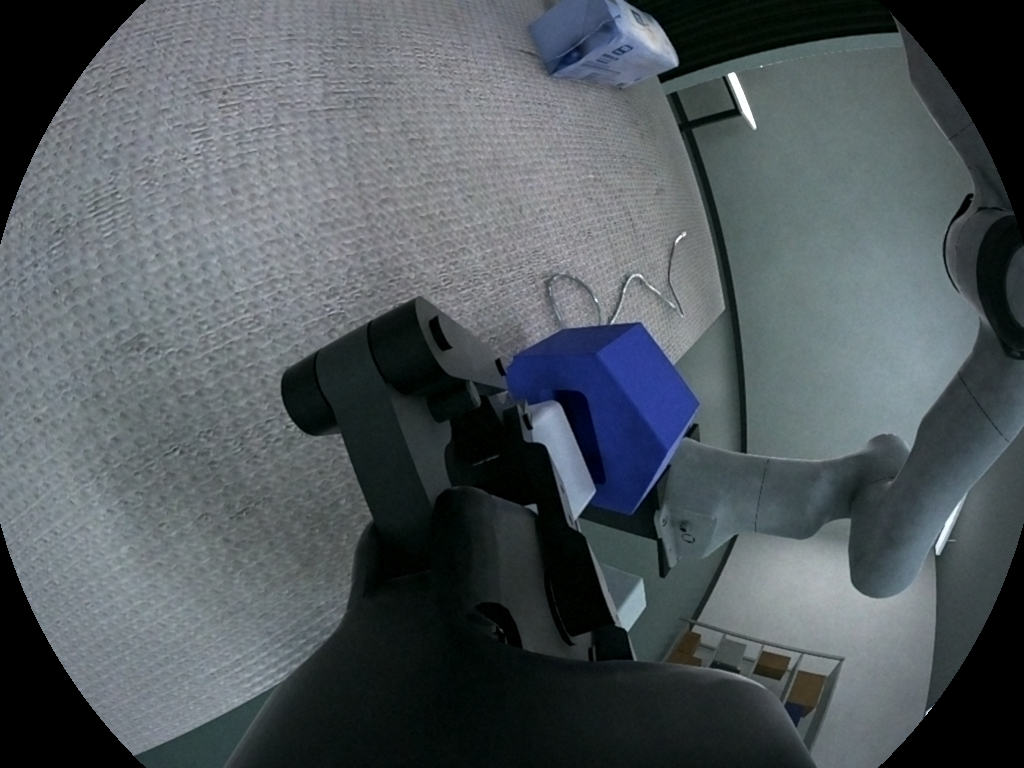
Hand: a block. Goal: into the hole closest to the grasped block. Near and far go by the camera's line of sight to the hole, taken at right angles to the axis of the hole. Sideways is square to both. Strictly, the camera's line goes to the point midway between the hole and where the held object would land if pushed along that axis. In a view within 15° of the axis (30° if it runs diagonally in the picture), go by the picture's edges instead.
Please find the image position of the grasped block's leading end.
(555, 453)
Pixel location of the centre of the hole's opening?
(573, 438)
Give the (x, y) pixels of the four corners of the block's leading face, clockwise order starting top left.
(512, 410), (558, 398), (598, 495), (552, 498)
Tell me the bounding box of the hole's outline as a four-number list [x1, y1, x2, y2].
[537, 388, 607, 486]
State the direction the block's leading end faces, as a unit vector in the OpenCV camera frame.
[0.57, -0.36, 0.74]
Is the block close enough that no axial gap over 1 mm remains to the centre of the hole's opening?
no
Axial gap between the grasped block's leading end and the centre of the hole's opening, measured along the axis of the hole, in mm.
11.4 mm
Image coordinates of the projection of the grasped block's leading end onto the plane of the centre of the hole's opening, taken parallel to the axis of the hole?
(570, 440)
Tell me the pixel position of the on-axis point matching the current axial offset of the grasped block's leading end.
(558, 451)
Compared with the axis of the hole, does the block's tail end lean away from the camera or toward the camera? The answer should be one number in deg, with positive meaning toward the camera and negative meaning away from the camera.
10.5
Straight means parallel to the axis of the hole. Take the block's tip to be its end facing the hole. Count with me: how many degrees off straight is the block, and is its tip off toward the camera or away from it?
10.5 degrees, away from the camera.
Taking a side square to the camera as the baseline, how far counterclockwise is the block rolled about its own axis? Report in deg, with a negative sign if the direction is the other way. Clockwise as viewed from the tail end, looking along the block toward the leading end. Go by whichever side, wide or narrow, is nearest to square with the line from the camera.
-29.0
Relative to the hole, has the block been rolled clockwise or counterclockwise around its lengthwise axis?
counterclockwise
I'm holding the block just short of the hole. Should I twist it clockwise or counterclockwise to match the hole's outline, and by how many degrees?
Clockwise, 11.5 degrees.
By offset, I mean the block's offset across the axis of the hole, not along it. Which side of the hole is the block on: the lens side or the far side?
the far side
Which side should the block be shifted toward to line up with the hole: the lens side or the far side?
the lens side
